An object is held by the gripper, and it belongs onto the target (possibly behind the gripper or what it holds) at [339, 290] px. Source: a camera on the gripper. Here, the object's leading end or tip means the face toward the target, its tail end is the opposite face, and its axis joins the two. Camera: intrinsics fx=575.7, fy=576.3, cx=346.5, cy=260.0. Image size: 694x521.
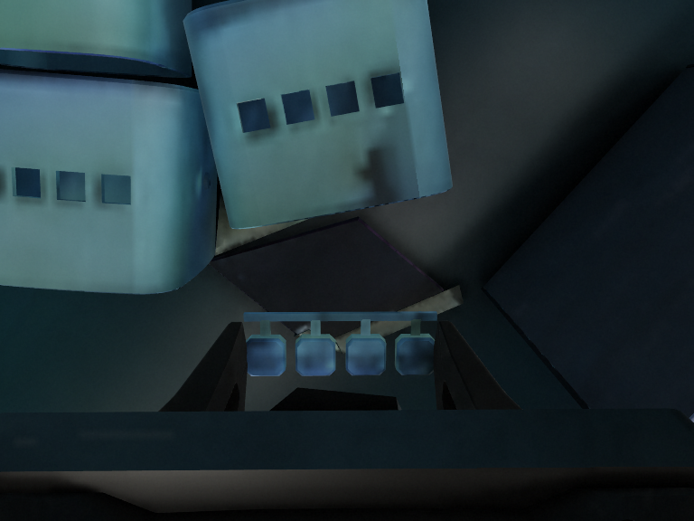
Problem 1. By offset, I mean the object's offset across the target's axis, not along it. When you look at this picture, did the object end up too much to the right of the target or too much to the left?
right

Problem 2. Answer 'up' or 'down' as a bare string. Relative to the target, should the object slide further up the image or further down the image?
down
